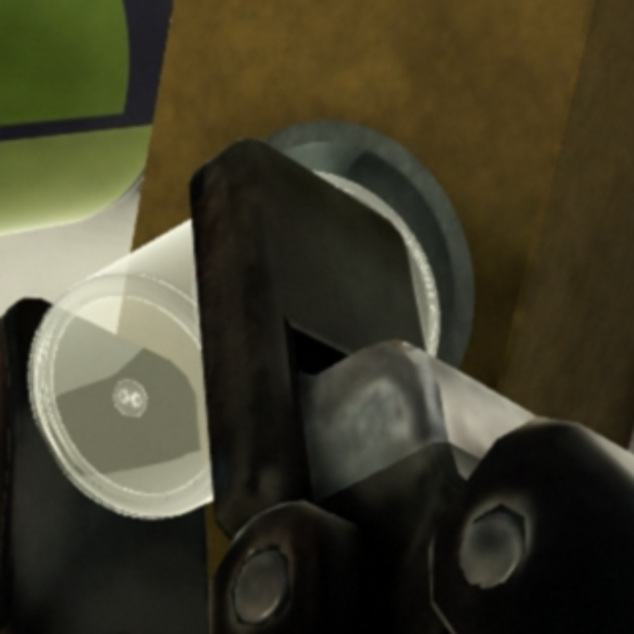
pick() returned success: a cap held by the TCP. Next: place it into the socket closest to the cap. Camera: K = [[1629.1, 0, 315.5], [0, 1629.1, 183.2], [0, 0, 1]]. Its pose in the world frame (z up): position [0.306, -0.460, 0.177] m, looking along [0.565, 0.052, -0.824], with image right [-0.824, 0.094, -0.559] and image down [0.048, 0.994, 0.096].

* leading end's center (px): [313, 306]
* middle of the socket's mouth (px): [331, 281]
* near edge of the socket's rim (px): [448, 249]
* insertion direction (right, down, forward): [0.56, -0.10, 0.82]
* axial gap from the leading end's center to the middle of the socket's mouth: 4.7 mm
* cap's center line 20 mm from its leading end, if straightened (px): [188, 341]
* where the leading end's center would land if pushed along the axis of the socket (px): [339, 298]
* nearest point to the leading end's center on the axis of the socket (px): [305, 288]
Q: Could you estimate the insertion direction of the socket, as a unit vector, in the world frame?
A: [0.00, 0.00, -1.00]
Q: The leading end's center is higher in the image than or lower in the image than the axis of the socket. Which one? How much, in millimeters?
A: 1.9 mm lower
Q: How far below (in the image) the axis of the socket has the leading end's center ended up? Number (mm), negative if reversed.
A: 1.9
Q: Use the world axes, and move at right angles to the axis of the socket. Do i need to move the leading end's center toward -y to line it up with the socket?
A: yes
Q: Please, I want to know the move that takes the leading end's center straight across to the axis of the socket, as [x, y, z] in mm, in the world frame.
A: [0.8, -1.8, 0.0]
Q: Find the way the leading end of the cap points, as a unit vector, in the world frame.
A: [0.11, -0.08, -0.99]
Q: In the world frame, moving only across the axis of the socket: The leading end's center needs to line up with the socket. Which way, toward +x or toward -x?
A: +x
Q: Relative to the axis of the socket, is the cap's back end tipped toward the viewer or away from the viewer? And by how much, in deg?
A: 5.2° toward
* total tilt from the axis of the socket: 7.6°
